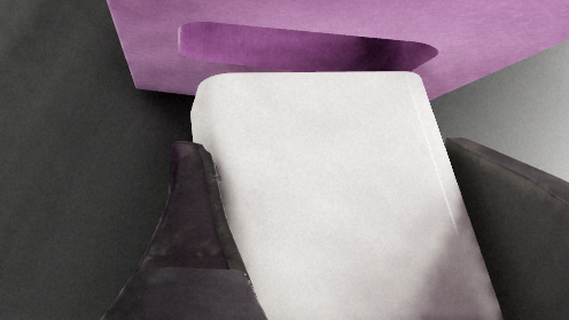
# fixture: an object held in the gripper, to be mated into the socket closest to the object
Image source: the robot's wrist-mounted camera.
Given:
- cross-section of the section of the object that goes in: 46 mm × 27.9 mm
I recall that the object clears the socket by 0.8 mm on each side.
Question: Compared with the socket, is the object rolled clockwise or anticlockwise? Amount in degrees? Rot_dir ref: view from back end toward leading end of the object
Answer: 5 deg clockwise
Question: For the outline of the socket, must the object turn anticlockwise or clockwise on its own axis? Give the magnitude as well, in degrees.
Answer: 5 deg anticlockwise
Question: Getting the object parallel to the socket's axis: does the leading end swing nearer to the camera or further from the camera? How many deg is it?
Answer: 10 deg nearer
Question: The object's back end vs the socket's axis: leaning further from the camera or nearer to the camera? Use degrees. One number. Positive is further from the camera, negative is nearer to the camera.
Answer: -10
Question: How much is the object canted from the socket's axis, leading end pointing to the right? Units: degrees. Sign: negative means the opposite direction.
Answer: -11
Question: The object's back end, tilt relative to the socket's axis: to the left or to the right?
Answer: right
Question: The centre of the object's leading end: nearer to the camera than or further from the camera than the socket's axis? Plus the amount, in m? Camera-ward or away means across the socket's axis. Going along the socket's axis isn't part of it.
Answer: 0.012 m further
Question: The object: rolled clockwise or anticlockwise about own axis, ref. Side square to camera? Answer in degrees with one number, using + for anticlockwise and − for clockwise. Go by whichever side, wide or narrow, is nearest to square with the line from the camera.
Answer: -19
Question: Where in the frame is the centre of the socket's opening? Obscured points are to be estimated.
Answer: (295, 52)
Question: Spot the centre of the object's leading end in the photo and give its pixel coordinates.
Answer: (298, 97)
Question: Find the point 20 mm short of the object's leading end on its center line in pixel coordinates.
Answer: (317, 192)
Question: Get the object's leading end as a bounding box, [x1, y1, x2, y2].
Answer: [187, 70, 433, 120]
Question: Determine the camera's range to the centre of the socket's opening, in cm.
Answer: 12.2 cm
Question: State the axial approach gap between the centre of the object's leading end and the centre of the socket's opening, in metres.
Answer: 0.007
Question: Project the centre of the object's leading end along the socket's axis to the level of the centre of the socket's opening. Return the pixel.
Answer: (298, 68)
